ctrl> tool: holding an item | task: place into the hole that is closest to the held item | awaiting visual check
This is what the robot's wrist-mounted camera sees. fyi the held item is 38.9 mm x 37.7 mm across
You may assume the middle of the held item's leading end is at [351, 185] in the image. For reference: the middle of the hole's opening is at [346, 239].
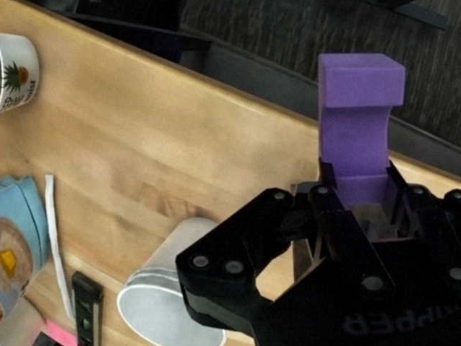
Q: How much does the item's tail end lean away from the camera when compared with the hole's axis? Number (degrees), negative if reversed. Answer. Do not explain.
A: -10

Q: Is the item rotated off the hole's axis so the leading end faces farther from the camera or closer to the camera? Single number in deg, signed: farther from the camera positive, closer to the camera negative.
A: 10

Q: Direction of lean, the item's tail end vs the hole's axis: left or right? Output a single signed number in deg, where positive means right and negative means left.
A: 1

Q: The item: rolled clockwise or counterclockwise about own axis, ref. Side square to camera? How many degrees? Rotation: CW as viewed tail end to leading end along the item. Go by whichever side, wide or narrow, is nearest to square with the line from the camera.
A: 12 degrees counterclockwise

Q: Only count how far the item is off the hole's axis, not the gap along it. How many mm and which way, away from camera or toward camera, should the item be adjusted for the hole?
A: 14.1 mm toward the camera.
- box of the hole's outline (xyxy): [310, 220, 387, 263]
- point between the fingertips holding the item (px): [352, 172]
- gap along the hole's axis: 3.01 cm
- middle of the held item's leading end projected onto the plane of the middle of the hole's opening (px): [348, 227]
